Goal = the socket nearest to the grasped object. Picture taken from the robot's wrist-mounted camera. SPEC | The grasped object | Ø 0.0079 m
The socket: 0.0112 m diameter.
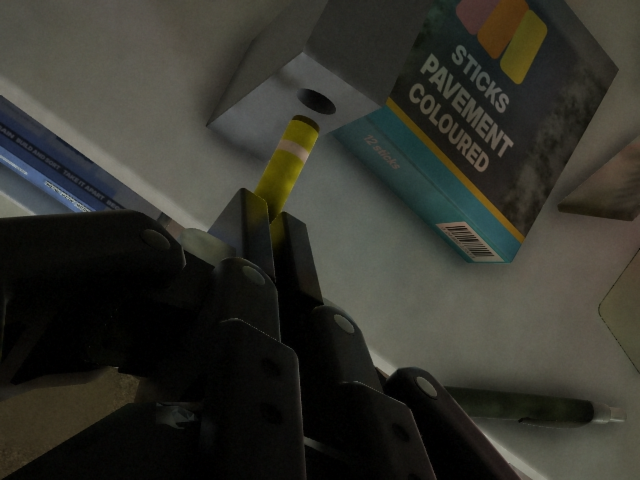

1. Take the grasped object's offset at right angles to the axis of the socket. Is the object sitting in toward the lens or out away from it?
in
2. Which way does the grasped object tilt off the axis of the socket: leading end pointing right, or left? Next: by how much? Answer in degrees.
0.0°
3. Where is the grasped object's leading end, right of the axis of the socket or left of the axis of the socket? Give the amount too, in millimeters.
right, 0.4 mm
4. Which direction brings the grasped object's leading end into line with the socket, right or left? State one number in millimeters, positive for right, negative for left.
-0.4
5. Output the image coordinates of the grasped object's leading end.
[307, 122]
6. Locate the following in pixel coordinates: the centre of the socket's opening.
[315, 101]
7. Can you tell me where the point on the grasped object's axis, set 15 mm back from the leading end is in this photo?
[281, 173]
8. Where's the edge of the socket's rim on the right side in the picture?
[335, 112]
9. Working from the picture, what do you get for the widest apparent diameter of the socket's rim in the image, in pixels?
44 px
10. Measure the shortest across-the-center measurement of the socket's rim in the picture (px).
18 px
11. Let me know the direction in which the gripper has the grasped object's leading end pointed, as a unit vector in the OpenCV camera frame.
[0.41, -0.88, 0.25]
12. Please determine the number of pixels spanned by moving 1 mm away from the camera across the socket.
1.6
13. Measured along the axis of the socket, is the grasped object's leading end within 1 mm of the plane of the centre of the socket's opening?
no
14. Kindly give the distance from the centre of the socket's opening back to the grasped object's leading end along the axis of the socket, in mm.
6.8 mm
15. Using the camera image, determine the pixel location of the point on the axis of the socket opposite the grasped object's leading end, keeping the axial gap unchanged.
[304, 124]
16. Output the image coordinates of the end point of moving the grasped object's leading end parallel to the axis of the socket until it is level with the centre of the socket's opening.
[318, 99]
